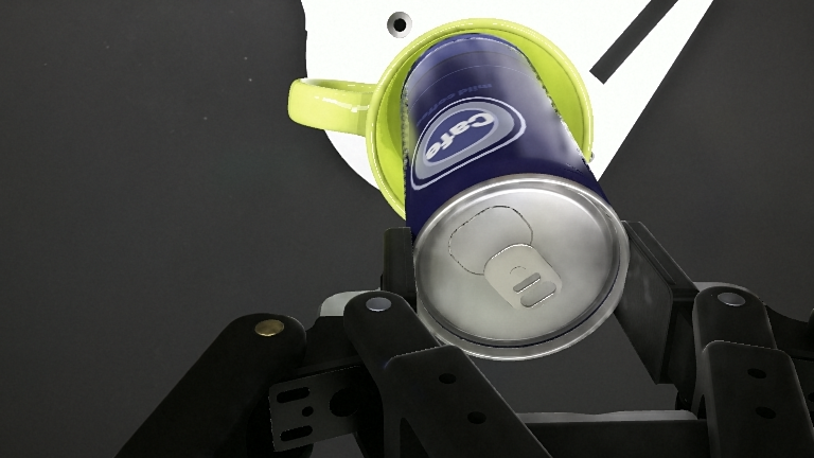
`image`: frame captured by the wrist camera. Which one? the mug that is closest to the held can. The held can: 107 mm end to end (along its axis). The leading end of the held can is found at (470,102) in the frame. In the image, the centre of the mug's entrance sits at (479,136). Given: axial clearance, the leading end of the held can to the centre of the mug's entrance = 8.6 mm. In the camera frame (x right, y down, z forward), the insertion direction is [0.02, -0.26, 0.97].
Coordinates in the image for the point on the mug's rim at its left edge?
(373,136)
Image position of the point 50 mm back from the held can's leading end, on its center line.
(488,165)
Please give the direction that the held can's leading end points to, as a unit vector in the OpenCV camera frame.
[-0.03, -0.53, 0.85]
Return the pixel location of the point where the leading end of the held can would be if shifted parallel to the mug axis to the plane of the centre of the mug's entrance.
(468,100)
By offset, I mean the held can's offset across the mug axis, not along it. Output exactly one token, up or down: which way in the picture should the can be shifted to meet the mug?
down
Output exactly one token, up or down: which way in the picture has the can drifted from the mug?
up
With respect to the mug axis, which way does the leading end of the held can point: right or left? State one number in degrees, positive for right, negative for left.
-2.5
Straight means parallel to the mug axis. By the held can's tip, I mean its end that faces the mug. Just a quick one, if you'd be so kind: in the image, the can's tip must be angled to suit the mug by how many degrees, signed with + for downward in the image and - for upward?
+16.8°
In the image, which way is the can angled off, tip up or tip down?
Tip up
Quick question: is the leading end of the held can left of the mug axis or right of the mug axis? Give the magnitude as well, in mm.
left, 4.4 mm
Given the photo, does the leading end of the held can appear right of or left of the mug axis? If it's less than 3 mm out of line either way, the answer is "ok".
left
